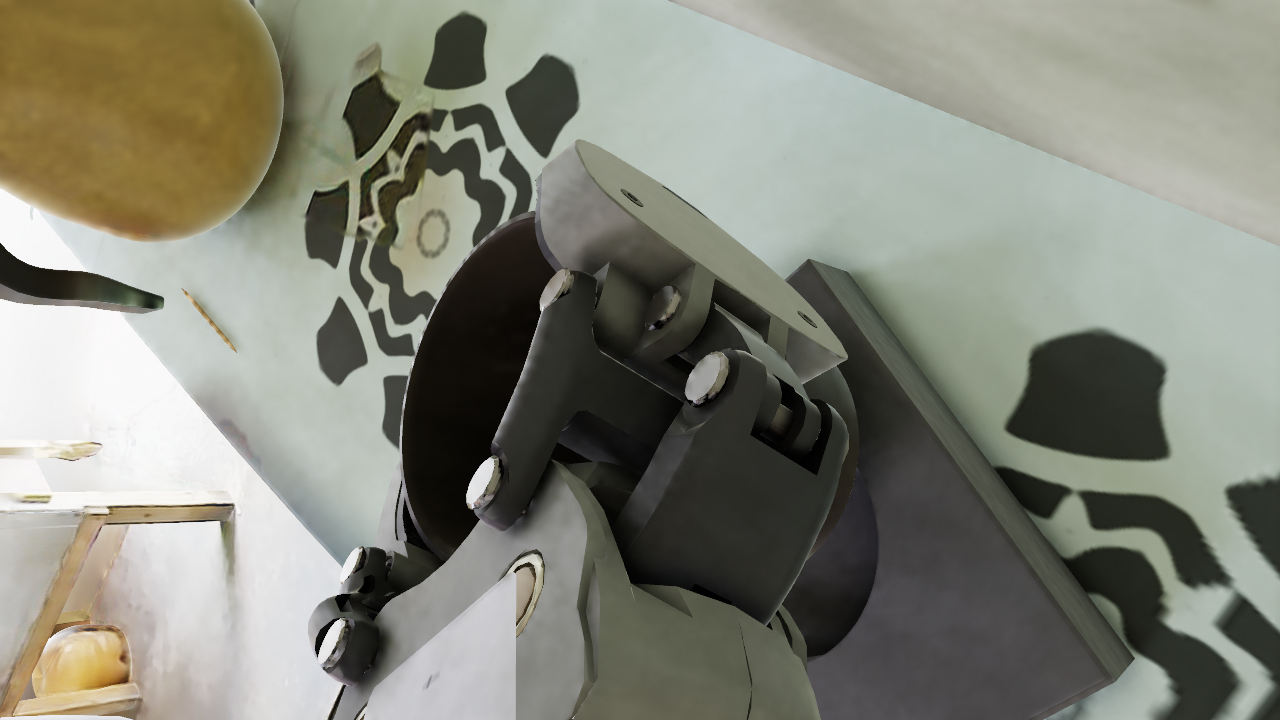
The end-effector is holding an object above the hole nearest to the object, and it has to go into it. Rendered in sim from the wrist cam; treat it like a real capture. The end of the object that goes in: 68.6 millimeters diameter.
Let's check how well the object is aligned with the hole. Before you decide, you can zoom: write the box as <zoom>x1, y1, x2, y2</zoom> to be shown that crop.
<zoom>400, 70, 1050, 720</zoom>
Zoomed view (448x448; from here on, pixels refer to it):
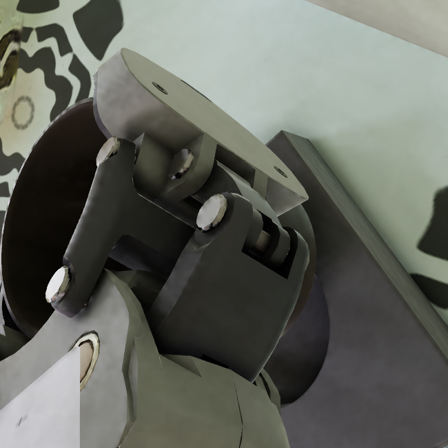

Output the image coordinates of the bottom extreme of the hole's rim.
(253, 413)

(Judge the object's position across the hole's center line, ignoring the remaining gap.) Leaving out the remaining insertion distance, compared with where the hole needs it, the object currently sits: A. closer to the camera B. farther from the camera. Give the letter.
A

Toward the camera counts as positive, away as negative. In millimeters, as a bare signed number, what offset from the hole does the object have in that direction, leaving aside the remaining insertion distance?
9.0

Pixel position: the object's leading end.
(244, 265)

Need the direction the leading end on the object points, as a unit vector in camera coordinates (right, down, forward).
[0.72, 0.25, 0.65]

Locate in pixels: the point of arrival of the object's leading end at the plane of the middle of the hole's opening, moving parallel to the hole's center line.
(256, 265)

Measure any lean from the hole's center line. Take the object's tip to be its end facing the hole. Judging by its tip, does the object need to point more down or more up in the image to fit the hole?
up

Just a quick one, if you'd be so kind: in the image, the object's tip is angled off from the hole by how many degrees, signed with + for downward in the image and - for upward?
+12°

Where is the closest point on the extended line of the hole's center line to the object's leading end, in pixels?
(230, 321)

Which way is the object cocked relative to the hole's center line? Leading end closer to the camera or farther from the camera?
Closer

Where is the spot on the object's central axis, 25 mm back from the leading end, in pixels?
(198, 252)

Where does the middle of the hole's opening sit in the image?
(242, 319)

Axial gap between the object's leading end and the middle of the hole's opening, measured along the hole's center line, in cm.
0.92 cm

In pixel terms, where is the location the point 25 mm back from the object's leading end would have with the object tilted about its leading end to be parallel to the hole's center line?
(208, 267)

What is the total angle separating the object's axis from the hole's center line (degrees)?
15

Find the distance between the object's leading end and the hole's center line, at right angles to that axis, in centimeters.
2.17
